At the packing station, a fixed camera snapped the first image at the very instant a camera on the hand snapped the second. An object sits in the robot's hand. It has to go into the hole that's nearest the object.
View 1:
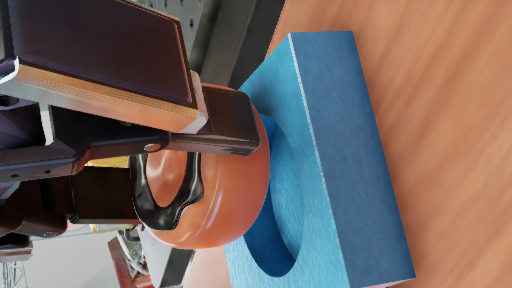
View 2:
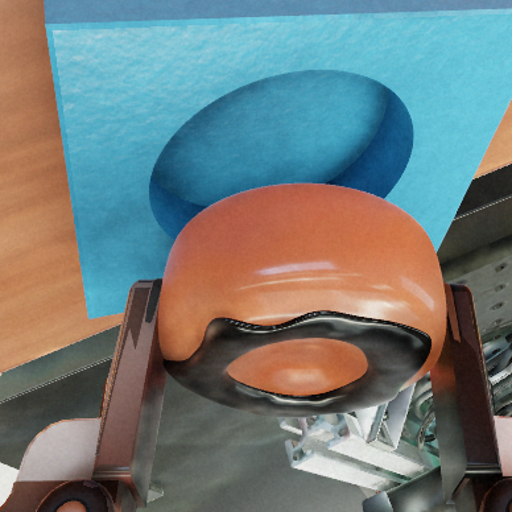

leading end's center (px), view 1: (221, 166)
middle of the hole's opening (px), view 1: (265, 195)
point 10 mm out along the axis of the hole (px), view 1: (240, 198)
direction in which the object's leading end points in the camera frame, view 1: [0.77, 0.05, 0.64]
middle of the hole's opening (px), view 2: (288, 176)
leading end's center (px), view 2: (304, 261)
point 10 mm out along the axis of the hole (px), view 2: (301, 209)
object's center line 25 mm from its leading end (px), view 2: (303, 367)
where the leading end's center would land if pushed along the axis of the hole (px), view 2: (287, 212)
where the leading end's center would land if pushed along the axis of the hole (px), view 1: (256, 162)
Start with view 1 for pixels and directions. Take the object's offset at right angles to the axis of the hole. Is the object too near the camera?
No
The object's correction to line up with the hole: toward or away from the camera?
Toward
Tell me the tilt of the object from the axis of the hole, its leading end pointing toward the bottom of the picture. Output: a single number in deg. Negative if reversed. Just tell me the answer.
6
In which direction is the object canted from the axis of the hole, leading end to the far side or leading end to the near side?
far side
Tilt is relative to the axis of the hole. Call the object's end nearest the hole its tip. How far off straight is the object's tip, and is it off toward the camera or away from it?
17°, away from the camera
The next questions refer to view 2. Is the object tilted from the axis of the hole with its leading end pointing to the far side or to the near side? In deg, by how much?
far side, 4°
